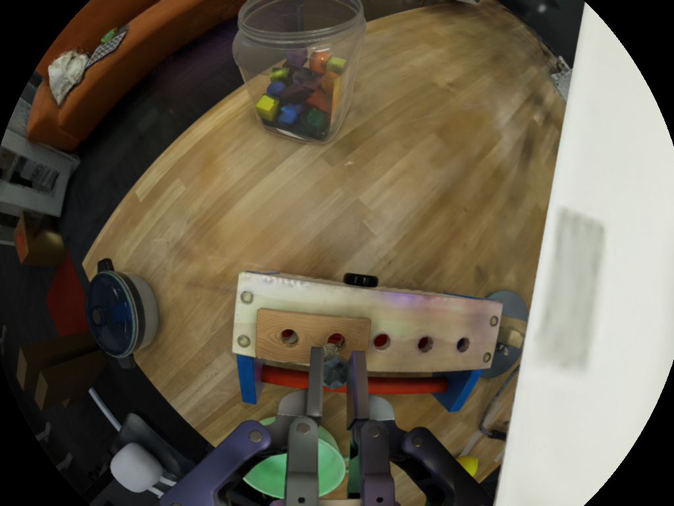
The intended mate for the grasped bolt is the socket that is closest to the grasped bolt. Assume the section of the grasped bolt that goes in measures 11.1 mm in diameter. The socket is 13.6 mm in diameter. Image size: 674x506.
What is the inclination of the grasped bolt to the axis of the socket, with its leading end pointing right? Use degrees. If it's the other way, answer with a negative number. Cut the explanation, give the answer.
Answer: -0.9

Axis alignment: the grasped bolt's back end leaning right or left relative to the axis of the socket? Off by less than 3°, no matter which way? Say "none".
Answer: none

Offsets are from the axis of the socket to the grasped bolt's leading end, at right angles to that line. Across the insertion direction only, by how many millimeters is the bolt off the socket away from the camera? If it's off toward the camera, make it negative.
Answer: +2 mm

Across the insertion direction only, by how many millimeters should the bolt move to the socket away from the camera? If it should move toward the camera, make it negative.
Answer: -2 mm

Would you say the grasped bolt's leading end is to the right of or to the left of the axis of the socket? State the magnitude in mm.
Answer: 6 mm left

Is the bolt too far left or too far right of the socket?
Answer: left

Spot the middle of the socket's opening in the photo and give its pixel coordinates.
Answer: [336, 342]

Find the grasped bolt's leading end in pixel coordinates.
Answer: [329, 347]

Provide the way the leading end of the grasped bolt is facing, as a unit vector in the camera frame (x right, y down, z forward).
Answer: [-0.08, 0.08, 0.99]

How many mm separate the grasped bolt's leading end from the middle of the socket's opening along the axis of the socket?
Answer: Can't tell exactly from this far: probably 0 to 11 mm. A closer look would help.

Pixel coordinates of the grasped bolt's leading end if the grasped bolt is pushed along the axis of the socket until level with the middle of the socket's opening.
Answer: [329, 345]

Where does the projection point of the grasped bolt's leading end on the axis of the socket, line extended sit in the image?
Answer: [337, 344]
